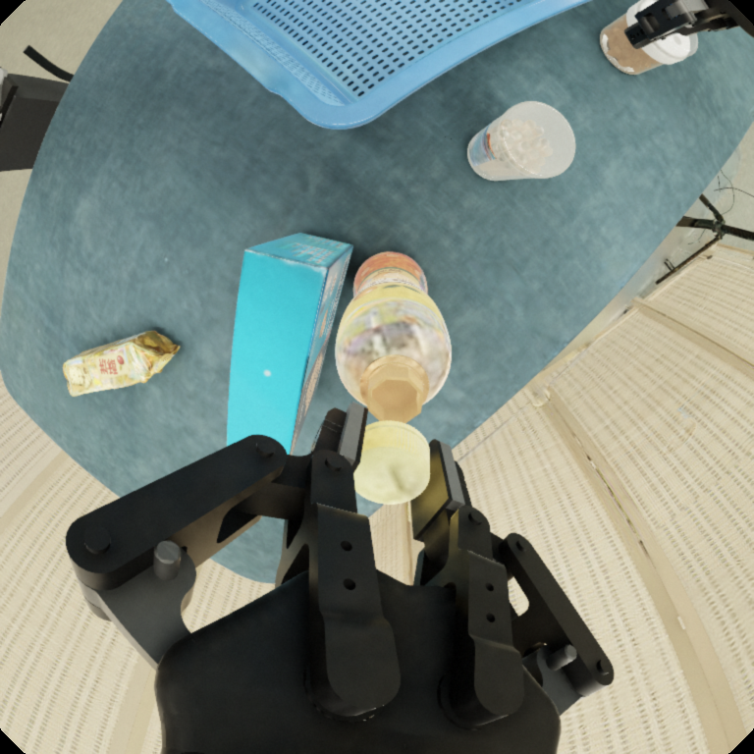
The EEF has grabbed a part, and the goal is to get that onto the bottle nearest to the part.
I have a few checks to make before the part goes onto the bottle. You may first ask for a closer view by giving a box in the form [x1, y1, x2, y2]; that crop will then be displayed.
[320, 350, 490, 520]
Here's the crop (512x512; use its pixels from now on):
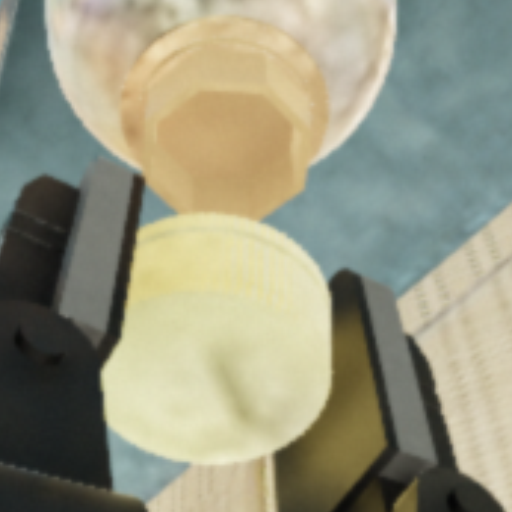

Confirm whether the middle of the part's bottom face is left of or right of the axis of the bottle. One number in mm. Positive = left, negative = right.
2.0

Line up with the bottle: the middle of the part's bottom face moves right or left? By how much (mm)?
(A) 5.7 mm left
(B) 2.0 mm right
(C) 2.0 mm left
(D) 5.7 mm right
B

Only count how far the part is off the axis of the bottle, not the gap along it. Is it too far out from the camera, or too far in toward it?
Too far out from the camera, 9.1 mm.

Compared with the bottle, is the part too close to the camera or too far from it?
Too far

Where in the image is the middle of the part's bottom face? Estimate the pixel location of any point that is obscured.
[210, 309]

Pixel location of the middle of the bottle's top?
[226, 155]

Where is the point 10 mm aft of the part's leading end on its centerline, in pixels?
[205, 362]

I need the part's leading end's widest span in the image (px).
239

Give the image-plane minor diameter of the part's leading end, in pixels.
182

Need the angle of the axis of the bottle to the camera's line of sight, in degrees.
31

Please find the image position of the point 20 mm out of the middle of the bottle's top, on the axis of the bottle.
[226, 236]

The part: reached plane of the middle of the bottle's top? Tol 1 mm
No

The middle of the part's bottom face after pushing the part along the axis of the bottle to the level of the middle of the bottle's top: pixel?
[212, 209]

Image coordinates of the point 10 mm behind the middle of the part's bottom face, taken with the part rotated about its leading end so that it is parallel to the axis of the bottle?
[209, 361]
